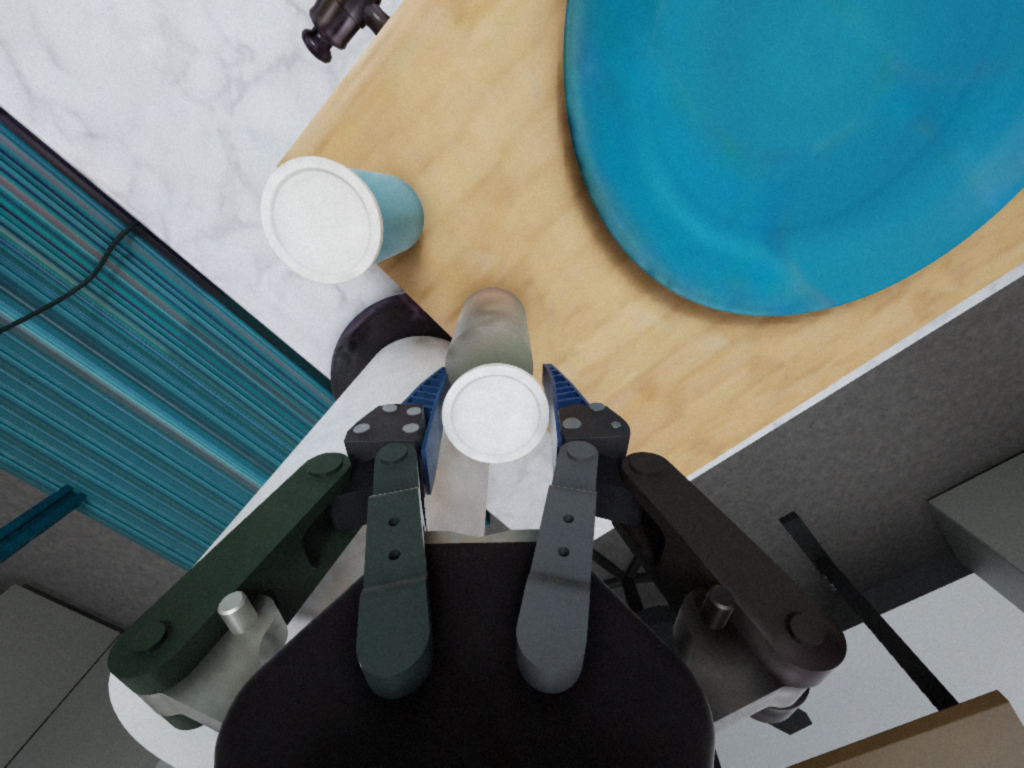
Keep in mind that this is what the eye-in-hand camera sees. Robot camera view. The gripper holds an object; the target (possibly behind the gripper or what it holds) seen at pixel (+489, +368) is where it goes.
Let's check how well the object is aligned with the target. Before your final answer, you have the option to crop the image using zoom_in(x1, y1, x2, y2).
zoom_in(370, 280, 610, 520)
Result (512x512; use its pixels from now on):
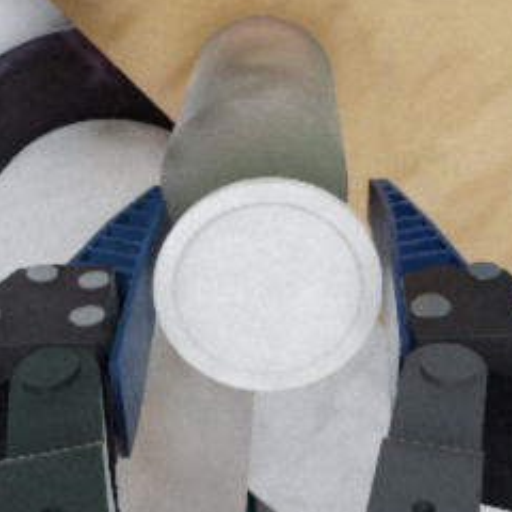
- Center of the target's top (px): [254, 188]

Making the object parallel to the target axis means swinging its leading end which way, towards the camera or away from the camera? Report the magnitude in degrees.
Towards, 3.8°

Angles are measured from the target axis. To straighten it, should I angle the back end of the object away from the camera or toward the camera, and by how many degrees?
Away from the camera, 3.8 degrees
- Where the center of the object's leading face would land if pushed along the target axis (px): [270, 232]

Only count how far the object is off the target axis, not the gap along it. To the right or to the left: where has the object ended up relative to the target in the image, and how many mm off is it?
To the right, 3.7 mm

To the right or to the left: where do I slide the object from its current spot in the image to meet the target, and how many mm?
To the left, 3.7 mm

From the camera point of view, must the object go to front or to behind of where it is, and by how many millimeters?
To front, 10.0 mm
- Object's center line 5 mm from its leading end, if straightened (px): [269, 295]

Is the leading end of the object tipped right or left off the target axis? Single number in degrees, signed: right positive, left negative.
0.7
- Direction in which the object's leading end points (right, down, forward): [-0.02, -0.37, 0.93]
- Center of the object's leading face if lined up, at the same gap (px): [251, 233]
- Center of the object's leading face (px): [269, 281]
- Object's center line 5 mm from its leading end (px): [268, 293]
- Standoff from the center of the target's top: 20.8 mm
